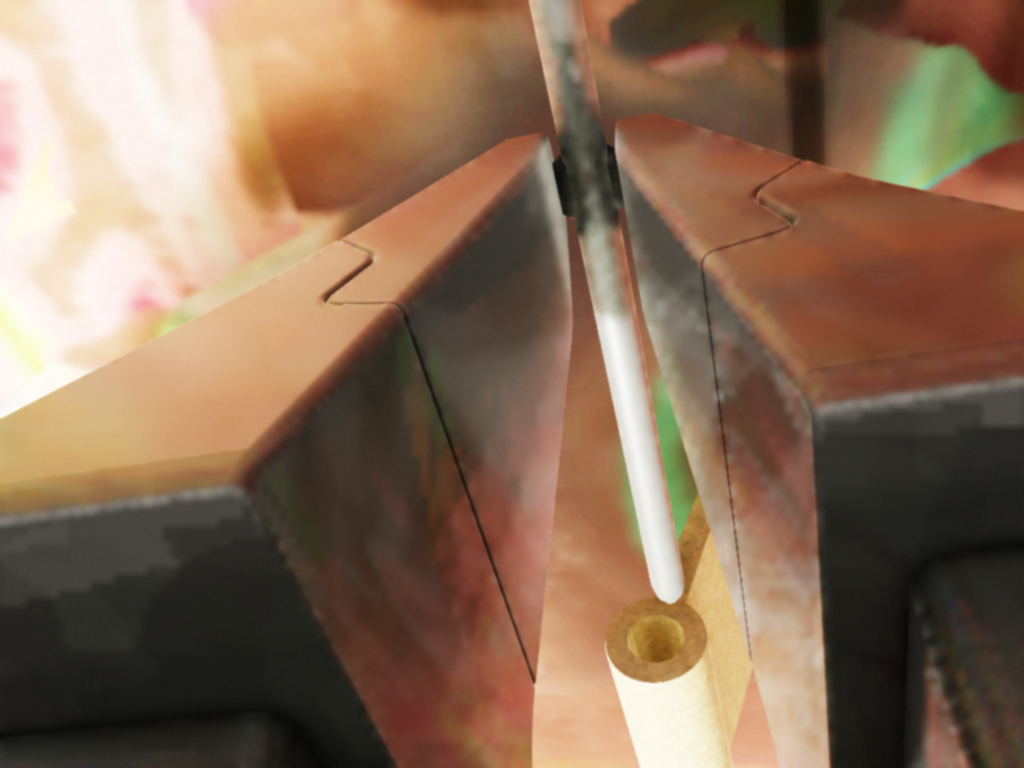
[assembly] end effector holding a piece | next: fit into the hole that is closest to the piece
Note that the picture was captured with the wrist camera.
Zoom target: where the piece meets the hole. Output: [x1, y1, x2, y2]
[500, 400, 830, 730]
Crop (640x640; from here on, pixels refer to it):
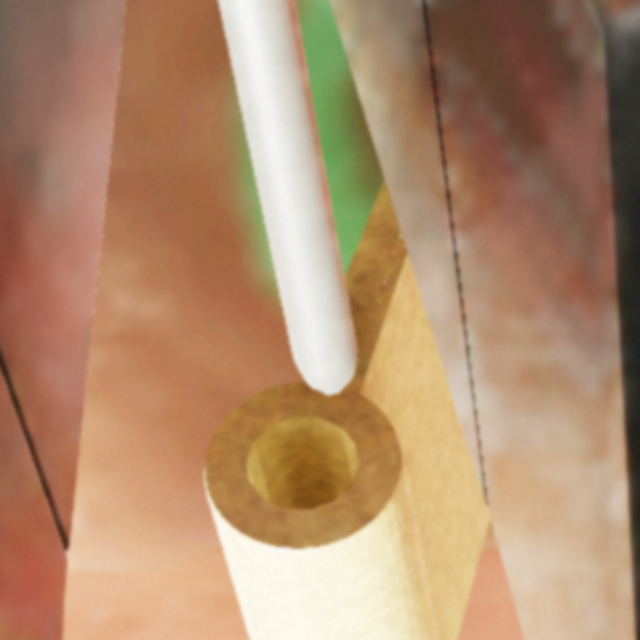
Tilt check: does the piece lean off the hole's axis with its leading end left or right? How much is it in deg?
1 deg left
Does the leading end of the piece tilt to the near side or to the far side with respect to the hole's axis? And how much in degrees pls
1 deg to the near side
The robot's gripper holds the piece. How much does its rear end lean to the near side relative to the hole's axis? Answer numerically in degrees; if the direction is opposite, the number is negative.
-1
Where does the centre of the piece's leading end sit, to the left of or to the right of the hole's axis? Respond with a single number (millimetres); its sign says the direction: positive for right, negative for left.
3.3
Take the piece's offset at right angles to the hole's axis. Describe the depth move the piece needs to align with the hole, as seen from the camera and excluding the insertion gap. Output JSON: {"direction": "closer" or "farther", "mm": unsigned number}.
{"direction": "farther", "mm": 2.2}
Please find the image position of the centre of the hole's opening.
x=302, y=462
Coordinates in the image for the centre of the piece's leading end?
x=331, y=385
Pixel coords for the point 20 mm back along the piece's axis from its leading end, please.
x=294, y=196
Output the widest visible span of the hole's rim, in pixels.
111
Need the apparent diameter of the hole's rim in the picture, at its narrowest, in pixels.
91
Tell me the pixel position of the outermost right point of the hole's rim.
x=357, y=450
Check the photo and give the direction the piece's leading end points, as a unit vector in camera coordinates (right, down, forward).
[0.21, 0.74, 0.64]
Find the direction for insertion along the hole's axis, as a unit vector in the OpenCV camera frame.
[0.22, 0.73, 0.65]
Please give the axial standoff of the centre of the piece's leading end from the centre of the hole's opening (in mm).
11.3
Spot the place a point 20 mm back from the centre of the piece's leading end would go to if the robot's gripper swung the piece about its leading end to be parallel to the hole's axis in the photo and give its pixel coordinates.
x=291, y=201
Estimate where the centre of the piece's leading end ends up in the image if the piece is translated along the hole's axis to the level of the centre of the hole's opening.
x=351, y=477
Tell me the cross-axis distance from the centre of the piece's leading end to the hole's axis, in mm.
4.0
